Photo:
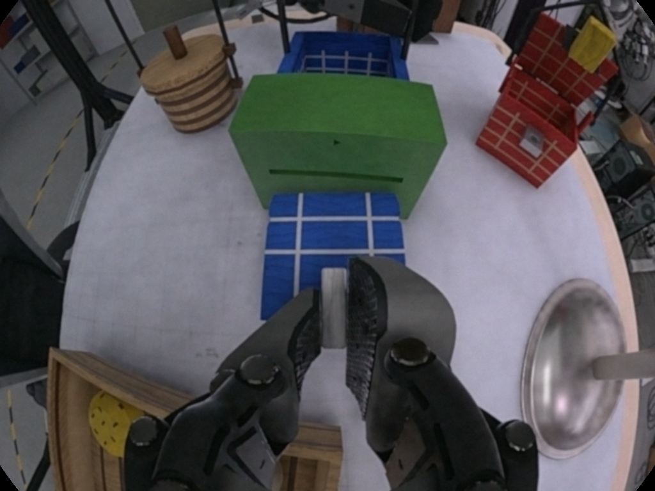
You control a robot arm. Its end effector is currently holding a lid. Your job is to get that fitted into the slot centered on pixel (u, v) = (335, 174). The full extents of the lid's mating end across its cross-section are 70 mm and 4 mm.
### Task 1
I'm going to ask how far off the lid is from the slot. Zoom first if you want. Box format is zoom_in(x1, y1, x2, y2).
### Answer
zoom_in(170, 90, 460, 380)
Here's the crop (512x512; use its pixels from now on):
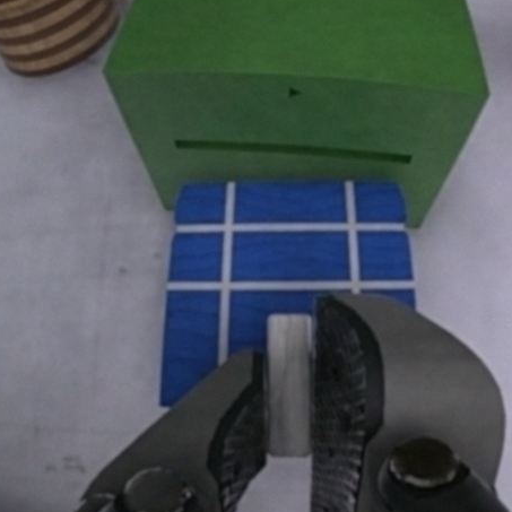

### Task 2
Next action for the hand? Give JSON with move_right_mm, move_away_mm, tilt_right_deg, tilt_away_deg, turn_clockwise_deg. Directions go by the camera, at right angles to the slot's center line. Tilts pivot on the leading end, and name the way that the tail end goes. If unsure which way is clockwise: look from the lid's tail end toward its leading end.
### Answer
{"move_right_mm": -0.3, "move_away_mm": -11.5, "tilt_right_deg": -5, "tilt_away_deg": 0, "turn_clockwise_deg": 1}
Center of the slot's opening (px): [292, 149]
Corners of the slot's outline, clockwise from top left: [173, 139], [412, 155], [409, 164], [176, 148]
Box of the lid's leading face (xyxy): [181, 181, 398, 189]
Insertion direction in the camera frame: [0.09, -0.93, 0.36]
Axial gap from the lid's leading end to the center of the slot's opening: 5.0 mm
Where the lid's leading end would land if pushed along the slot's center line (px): [291, 170]
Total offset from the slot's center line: 11.5 mm
